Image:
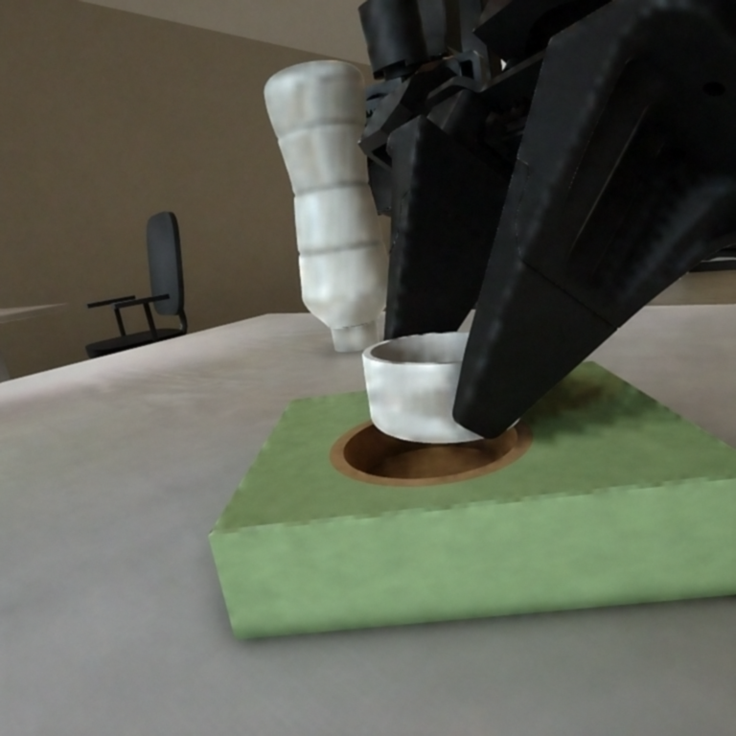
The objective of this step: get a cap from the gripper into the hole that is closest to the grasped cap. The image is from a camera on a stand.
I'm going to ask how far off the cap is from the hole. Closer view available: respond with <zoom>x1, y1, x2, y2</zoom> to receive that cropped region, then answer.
<zoom>280, 250, 630, 600</zoom>
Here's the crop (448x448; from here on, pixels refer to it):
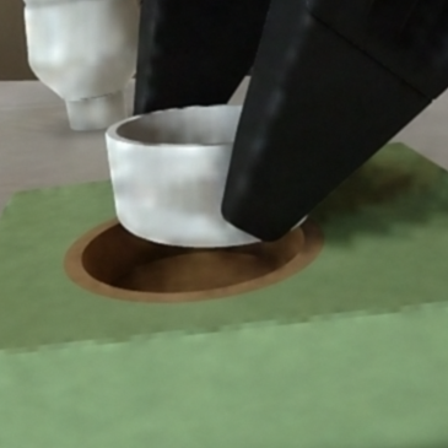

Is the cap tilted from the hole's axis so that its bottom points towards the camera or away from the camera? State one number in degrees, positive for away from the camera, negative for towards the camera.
-1

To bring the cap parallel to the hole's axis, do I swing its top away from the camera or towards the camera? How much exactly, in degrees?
Towards, 1 degree

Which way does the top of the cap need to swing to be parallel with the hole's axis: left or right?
Left

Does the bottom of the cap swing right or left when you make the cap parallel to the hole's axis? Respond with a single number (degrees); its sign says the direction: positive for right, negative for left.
+3

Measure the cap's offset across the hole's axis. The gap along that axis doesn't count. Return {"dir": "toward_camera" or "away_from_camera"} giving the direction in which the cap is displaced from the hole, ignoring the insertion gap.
{"dir": "away_from_camera"}

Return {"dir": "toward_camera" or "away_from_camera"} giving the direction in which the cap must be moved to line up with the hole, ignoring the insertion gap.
{"dir": "toward_camera"}
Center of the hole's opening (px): (189, 242)
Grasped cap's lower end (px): (212, 215)
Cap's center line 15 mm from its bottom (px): (208, 144)
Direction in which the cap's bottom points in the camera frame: [0.09, 0.97, 0.24]
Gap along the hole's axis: 1.1 mm
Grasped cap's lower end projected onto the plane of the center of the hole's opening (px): (212, 221)
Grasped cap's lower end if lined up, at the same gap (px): (189, 237)
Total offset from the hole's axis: 10.9 mm
